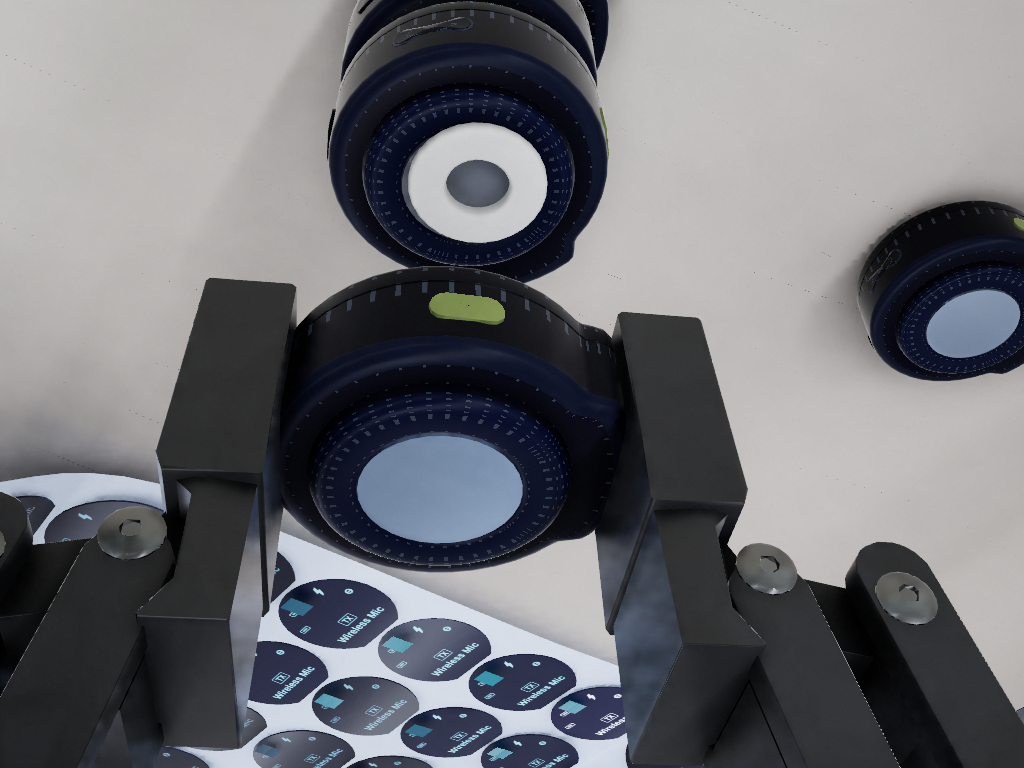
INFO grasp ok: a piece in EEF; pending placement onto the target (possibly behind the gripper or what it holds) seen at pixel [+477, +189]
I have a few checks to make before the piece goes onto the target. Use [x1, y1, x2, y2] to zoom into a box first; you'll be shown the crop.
[170, 40, 790, 660]
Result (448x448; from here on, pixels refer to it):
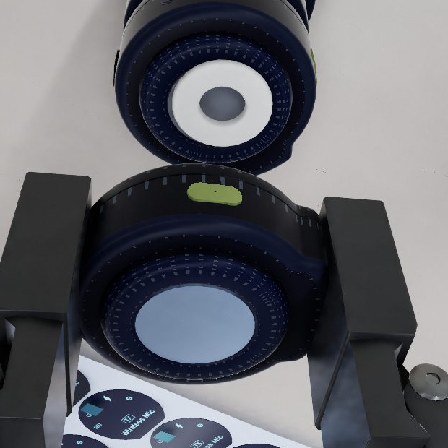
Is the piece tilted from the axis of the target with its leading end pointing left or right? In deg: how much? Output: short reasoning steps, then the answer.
Leading end at (203, 253)
10 mm back along its center line: (203, 313)
If it were straight, that would be at (201, 313)
The difference has a component of 1.4 px right
At about 8.54 px/mm, that's 1.4 / 8.54 = 0.2 mm
Its rear end leans asin(0.2 / 10) = 1° that way, so its leading end points left
So: Left, 1°
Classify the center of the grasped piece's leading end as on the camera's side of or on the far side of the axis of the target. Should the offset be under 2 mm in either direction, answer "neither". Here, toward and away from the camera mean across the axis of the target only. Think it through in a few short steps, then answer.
Leading end at (203, 253), target at (222, 108)
Gap along the axis ≈ 22.8 mm
Pushed straight on, it lands at (206, 142)
Its miss has a component of 34.8 px away from the camera
Scale that way ≈ 5.7 px/mm
Offset = 34.8 / 5.7 = 6.1 mm
So: Far side
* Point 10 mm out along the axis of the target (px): (222, 152)
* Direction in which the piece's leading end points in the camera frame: [-0.04, -0.70, 0.71]
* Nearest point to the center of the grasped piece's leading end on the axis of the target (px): (222, 217)
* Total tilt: 1°
